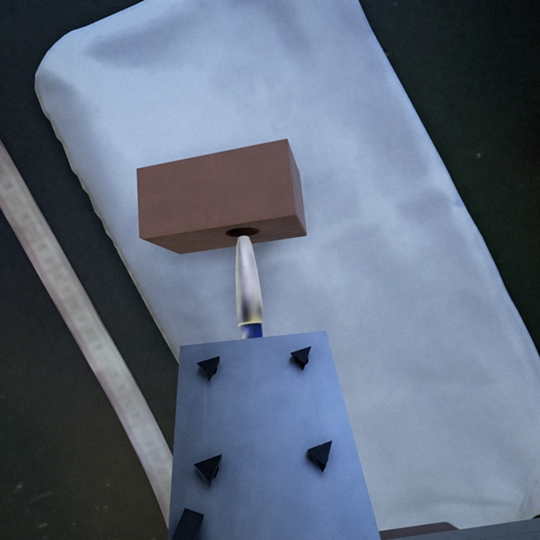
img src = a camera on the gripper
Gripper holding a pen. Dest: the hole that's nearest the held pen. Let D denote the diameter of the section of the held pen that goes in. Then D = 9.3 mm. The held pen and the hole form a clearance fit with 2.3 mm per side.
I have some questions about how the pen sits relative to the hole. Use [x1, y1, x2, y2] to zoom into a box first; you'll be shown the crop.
[180, 190, 290, 300]
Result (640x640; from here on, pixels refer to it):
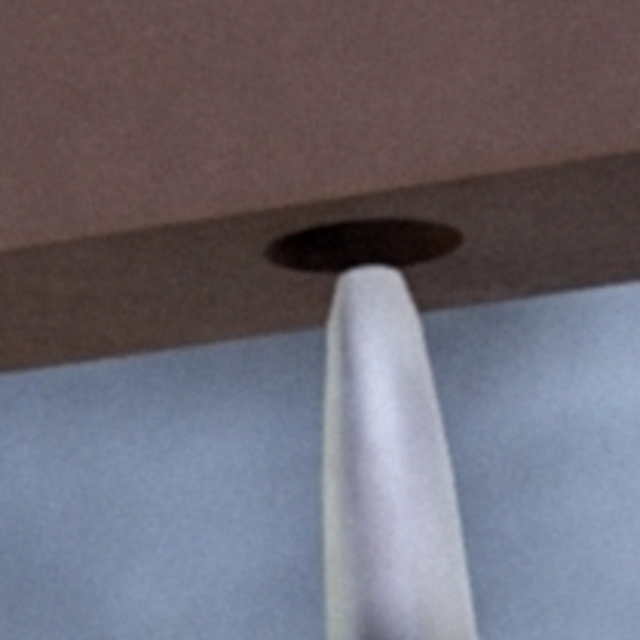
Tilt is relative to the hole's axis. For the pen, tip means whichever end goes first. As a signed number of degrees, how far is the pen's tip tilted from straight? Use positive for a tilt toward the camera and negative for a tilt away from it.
-8°
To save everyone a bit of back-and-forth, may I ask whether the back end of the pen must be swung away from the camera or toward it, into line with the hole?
Away
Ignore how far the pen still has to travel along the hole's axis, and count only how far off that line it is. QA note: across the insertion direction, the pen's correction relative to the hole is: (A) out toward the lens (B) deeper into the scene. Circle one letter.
A
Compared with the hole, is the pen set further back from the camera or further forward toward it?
Further back
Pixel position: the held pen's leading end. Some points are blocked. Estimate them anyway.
[369, 272]
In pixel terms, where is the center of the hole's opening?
[363, 247]
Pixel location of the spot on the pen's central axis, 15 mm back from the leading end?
[387, 477]
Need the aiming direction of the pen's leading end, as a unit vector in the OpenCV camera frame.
[-0.10, -0.95, 0.29]
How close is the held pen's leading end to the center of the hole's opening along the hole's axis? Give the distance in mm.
1.4 mm
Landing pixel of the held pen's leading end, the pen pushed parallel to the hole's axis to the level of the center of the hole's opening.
[367, 252]
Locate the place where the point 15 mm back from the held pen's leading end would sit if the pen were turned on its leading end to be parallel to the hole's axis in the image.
[387, 483]
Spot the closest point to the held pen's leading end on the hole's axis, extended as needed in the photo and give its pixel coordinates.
[365, 267]
